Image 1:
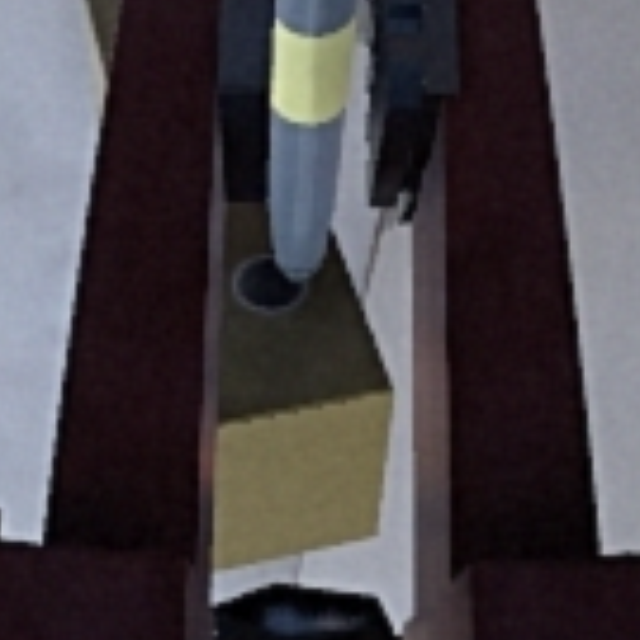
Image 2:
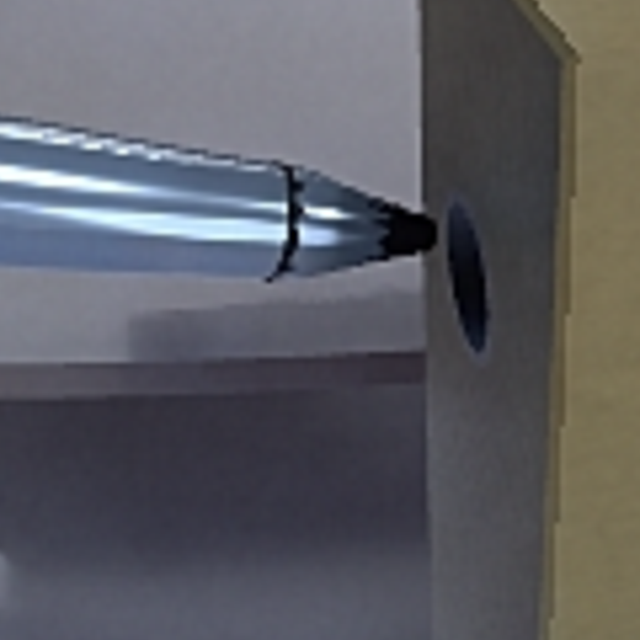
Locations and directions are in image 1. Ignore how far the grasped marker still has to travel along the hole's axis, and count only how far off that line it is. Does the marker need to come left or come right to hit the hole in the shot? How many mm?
Left, 3.8 mm
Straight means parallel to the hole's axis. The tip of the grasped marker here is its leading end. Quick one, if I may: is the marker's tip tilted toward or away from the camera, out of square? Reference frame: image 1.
Away
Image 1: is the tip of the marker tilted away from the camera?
yes
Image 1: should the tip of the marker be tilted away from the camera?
no
